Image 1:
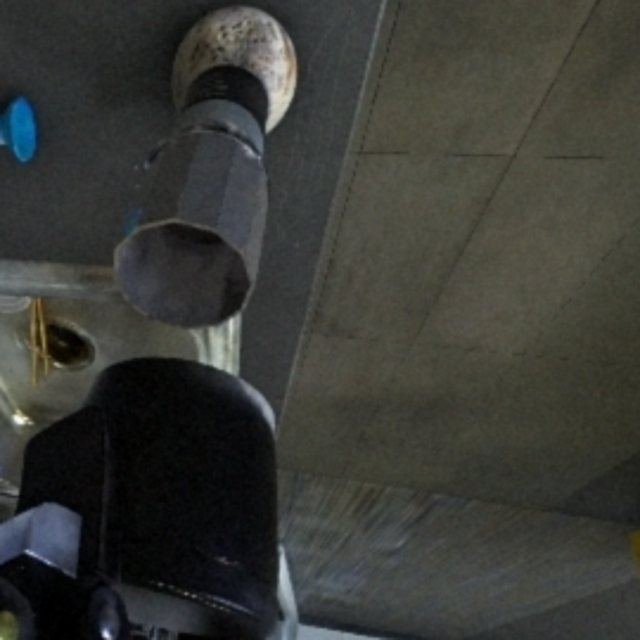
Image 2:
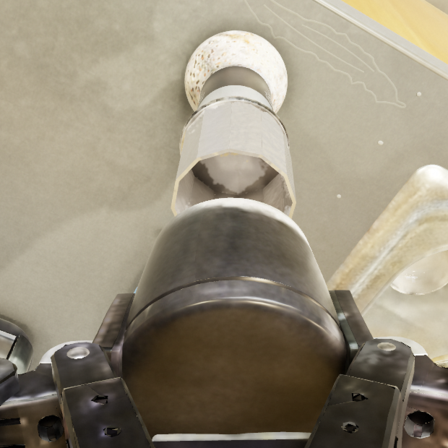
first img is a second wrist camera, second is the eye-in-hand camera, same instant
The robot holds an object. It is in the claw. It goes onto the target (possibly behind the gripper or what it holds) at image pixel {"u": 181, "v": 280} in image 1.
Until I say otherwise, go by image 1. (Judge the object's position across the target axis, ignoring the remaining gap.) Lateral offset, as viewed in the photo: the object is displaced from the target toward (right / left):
Right

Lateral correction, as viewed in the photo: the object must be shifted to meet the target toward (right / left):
Left

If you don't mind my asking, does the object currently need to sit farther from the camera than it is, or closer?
farther
